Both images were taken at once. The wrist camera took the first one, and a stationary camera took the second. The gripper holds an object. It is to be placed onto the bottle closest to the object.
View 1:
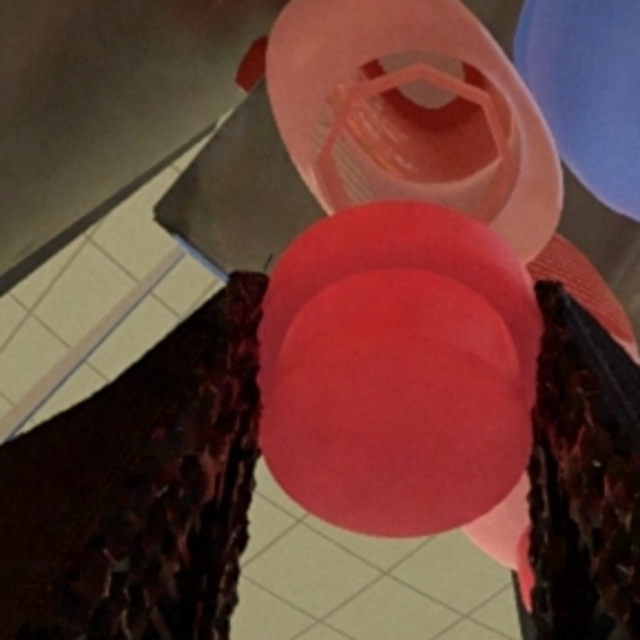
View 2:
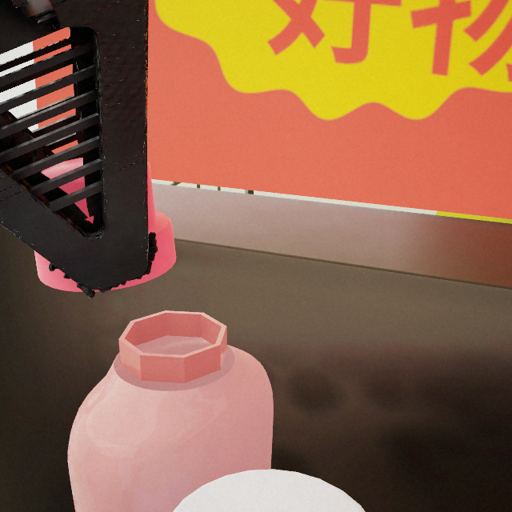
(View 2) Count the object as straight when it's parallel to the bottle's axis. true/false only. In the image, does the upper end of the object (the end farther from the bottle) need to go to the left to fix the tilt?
false

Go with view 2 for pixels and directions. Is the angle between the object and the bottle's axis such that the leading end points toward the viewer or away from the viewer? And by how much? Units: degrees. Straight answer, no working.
0°

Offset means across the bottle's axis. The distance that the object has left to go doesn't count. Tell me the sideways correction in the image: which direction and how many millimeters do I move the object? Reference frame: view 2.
Right, 17 mm

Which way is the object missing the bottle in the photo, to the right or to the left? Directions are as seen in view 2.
It's missing it to the left.

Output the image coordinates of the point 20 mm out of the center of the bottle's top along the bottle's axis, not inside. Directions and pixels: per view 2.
[171, 266]

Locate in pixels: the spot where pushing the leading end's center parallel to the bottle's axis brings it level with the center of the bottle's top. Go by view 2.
[113, 337]

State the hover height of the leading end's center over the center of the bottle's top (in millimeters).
22 mm

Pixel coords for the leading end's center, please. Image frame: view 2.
[108, 264]

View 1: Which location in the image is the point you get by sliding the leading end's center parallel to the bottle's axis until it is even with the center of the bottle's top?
[402, 267]

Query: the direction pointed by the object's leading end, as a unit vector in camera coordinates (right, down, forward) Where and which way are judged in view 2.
[0.05, 0.93, 0.36]

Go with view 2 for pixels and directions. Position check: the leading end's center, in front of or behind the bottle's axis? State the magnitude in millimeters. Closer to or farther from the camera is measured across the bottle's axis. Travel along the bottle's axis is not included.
0 mm

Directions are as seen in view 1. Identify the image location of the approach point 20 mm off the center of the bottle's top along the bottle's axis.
[416, 204]

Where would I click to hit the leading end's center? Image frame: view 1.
[400, 327]

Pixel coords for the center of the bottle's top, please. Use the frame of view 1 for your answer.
[416, 166]

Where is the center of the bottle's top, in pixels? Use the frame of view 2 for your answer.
[174, 332]

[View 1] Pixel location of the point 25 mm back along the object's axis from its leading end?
[395, 440]
